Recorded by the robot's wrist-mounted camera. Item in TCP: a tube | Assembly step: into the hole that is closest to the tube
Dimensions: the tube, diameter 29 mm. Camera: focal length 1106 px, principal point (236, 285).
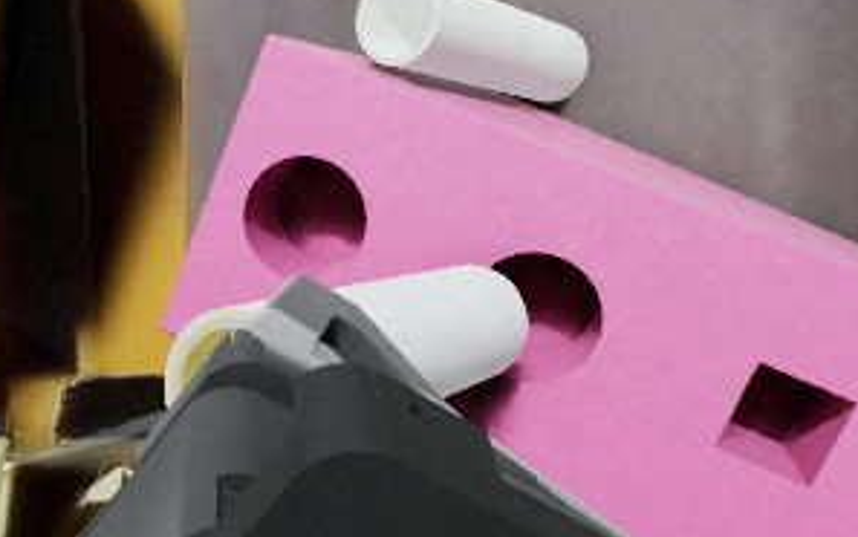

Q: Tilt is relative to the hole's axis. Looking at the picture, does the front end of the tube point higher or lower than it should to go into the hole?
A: lower

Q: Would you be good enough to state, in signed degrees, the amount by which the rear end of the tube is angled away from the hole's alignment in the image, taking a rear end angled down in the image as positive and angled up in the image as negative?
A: -3°

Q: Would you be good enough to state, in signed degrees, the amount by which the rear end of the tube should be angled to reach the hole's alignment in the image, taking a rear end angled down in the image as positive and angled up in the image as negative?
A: +3°

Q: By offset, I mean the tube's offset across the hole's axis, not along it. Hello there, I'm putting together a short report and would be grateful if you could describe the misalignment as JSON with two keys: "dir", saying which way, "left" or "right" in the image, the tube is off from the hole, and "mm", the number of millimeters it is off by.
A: {"dir": "left", "mm": 14.8}

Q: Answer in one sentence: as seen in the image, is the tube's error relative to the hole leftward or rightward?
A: Its error is leftward.

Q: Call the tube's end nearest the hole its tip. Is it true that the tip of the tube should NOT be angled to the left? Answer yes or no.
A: no

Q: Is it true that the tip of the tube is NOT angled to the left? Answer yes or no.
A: yes

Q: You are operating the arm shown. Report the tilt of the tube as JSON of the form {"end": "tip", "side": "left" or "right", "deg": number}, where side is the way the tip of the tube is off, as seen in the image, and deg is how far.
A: {"end": "tip", "side": "right", "deg": 16}
